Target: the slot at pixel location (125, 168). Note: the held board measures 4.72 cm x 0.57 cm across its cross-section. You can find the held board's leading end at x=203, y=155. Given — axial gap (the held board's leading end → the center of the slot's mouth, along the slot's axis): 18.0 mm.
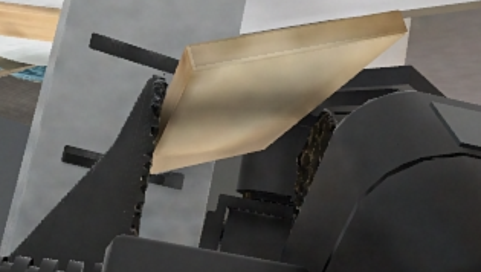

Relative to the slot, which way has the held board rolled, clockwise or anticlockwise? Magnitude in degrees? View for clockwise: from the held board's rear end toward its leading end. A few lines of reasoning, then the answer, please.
Across its leading end, its midline runs from x=201, y=147 to x=205, y=162
Matched to the slot, that would run from x=204, y=147 to x=202, y=162
So it's rolled about 24° anticlockwise
Answer: Anticlockwise, 24 degrees
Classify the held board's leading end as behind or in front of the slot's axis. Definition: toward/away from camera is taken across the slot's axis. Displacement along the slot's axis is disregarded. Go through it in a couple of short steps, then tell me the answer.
Leading end at x=203, y=155, slot at x=125, y=168
Gap along the axis ≈ 18.0 mm
Pushed straight in, it lands at x=185, y=158
Its miss has a component of 60.7 px away from the viewer
Scale that way ≈ 2.46 px/mm
Offset = 60.7 / 2.46 = 24.7 mm
Answer: Behind
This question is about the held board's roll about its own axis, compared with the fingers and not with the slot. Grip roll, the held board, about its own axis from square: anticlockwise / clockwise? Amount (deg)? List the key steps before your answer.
Across its leading end, its midline runs from x=201, y=147 to x=205, y=162
Square in the fingers, that would run from x=204, y=147 to x=202, y=162
So it's rolled about 24° anticlockwise
Answer: Anticlockwise, 24 degrees
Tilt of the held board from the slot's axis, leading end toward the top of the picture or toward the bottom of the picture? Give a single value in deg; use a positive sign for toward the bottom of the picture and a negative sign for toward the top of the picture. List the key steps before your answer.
Leading end at x=203, y=155
50 mm back along its center line: x=238, y=113
If it were straight, that would be at x=272, y=142
The difference has a component of 34.7 px toward the top of the picture
At about 3.56 px/mm, that's 34.7 / 3.56 = 9.7 mm
Its rear end leans asin(9.7 / 50) = 11° that way, so its leading end points toward the bottom of the picture
Answer: 11
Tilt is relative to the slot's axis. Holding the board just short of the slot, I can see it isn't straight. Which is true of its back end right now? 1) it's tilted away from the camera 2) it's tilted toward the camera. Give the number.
2
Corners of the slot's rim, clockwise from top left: x=64, y=144, x=185, y=174, x=181, y=190, x=60, y=161
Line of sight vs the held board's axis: 18 degrees
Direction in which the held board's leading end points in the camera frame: [-0.18, 0.26, 0.95]
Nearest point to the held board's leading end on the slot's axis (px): x=139, y=165
